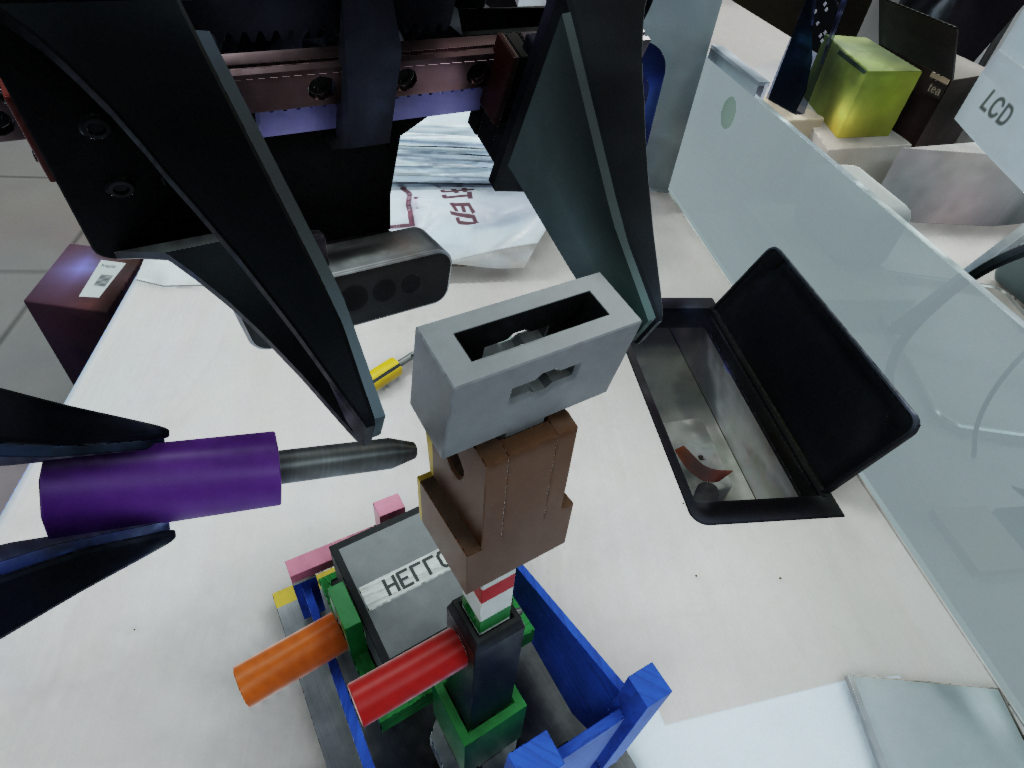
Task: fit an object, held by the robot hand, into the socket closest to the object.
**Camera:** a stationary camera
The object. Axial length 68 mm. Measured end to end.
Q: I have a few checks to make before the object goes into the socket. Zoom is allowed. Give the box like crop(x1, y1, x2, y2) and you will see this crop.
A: crop(290, 330, 530, 570)
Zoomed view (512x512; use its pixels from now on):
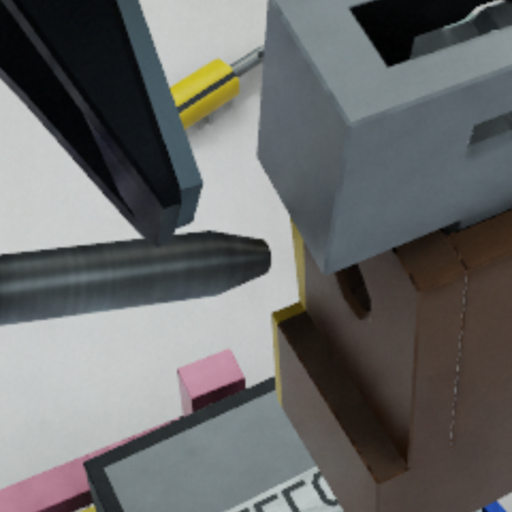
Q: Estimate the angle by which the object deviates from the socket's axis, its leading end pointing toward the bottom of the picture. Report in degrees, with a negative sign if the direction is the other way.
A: 14
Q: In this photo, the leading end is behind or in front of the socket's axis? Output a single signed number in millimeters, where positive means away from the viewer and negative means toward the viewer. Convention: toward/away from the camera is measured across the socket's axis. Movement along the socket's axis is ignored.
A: 0.4
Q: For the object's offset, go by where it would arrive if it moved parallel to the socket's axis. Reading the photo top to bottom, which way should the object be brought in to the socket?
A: Toward the bottom
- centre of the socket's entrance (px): [351, 281]
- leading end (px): [267, 256]
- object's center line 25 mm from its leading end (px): [25, 286]
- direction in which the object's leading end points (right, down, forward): [0.89, -0.07, 0.46]
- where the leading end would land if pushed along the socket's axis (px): [329, 231]
